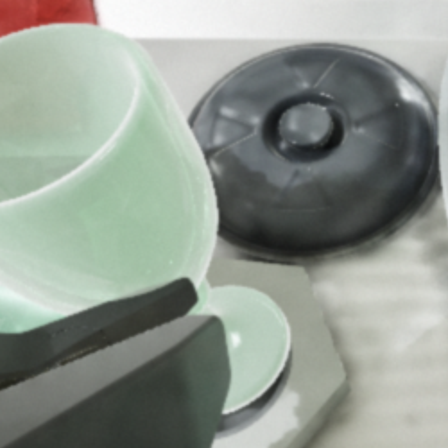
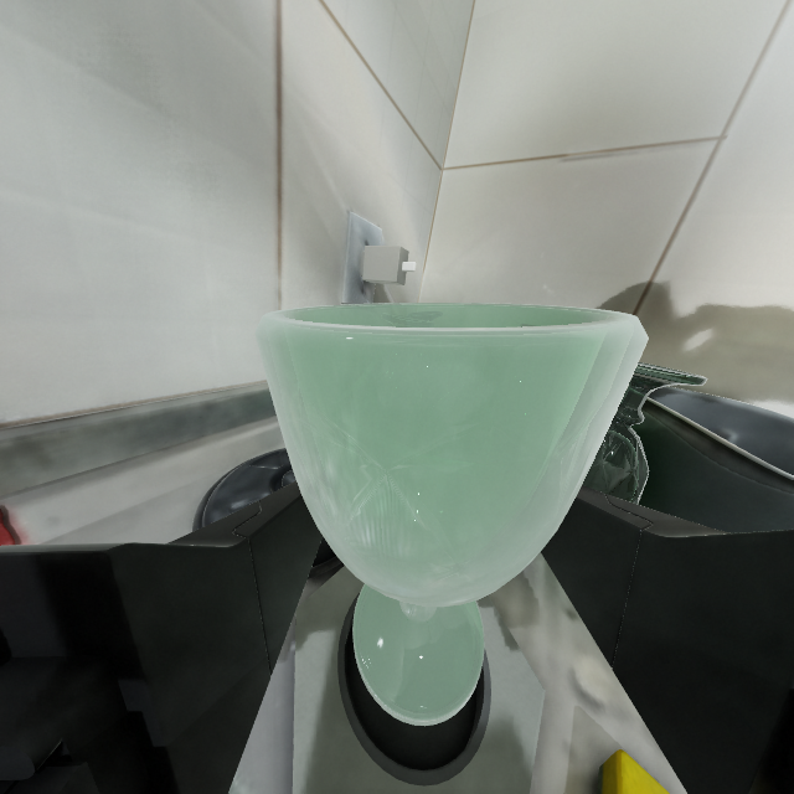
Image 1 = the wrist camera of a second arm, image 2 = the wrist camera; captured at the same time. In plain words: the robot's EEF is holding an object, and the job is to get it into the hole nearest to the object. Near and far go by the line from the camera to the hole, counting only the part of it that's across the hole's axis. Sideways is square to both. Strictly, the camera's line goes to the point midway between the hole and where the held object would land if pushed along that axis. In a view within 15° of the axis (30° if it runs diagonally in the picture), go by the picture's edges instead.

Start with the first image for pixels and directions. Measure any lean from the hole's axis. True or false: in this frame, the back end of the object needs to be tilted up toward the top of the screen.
False

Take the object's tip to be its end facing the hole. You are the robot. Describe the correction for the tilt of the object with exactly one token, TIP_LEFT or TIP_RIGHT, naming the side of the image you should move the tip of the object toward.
TIP_LEFT

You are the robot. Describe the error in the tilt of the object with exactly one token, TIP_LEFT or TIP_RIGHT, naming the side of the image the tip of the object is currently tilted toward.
TIP_RIGHT

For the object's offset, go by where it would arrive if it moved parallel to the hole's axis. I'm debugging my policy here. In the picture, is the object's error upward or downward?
Upward

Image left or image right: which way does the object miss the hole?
Image right

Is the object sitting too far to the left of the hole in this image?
No

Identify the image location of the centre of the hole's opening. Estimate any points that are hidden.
(211, 363)

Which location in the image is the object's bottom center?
(221, 351)

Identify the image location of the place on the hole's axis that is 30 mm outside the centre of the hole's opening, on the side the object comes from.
(190, 338)

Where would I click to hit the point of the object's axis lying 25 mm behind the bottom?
(197, 324)

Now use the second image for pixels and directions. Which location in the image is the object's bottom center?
(417, 622)

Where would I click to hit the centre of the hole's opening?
(414, 646)

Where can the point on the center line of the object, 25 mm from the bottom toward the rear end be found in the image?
(418, 593)

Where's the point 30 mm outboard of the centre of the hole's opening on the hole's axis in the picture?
(426, 610)

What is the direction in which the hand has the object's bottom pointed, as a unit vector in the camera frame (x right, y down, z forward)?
[0.01, 0.92, 0.40]

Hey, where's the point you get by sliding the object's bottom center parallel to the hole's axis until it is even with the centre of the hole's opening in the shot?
(414, 629)

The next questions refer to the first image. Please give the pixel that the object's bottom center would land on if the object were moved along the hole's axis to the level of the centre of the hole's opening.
(225, 356)

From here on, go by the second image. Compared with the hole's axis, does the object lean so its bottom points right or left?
Right

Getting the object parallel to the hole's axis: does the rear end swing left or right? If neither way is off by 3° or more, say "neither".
Right

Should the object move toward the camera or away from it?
toward
